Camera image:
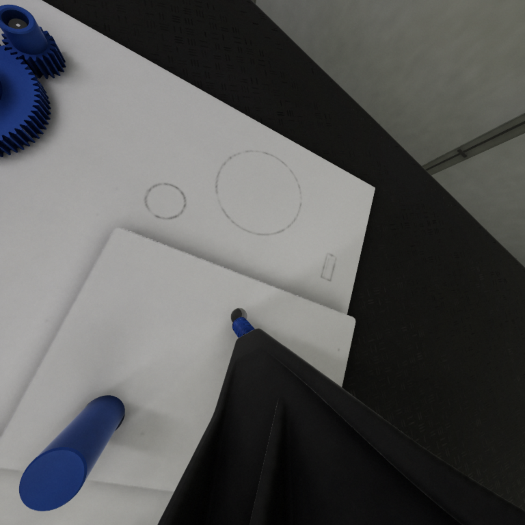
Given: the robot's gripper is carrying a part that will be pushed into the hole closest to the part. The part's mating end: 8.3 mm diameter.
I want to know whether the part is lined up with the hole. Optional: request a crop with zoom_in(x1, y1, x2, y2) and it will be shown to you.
zoom_in(190, 270, 290, 370)
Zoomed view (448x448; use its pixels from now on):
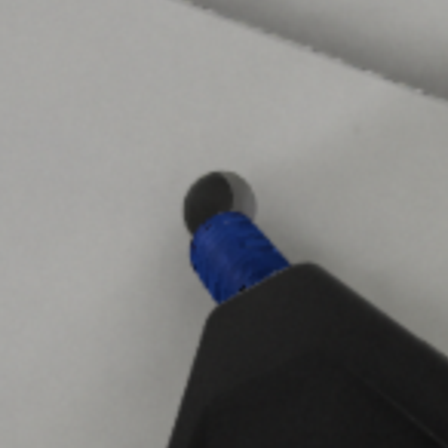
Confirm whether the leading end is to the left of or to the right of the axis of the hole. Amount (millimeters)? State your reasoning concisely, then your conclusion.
Leading end at [223, 245], hole at [220, 208]
Gap along the axis ≈ 11.6 mm
Pushed straight in, it lands at [204, 234]
Its miss has a component of 15.5 px to the left
Scale that way ≈ 8.06 px/mm
Offset = 15.5 / 8.06 = 1.9 mm
Answer: Left, 1.9 mm
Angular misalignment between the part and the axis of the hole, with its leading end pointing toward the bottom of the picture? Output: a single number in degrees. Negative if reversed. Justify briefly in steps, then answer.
Leading end at [223, 245]
10 mm back along its center line: [253, 284]
If it were straight, that would be at [242, 256]
The difference has a component of 29.2 px toward the bottom of the picture
At about 10.2 px/mm, that's 29.2 / 10.2 = 2.9 mm
Its rear end leans asin(2.9 / 10) = 17° that way, so its leading end points toward the top of the picture
Answer: -17
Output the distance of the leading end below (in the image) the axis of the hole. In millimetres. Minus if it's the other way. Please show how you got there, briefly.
Leading end at [223, 245], hole at [220, 208]
Gap along the axis ≈ 11.6 mm
Pushed straight in, it lands at [204, 234]
Its miss has a component of 25.1 px toward the bottom of the picture
Scale that way ≈ 8.38 px/mm
Offset = 25.1 / 8.38 = 3.0 mm
Answer: +3.0
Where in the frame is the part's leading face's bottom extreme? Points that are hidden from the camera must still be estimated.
[219, 280]
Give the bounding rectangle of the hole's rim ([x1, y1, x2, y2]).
[184, 171, 256, 246]
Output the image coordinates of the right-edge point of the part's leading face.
[258, 241]
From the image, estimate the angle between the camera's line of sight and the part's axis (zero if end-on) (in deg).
30 degrees
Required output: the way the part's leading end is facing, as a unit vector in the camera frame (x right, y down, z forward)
[-0.40, -0.14, 0.91]
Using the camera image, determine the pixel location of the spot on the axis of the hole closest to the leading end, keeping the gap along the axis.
[240, 216]
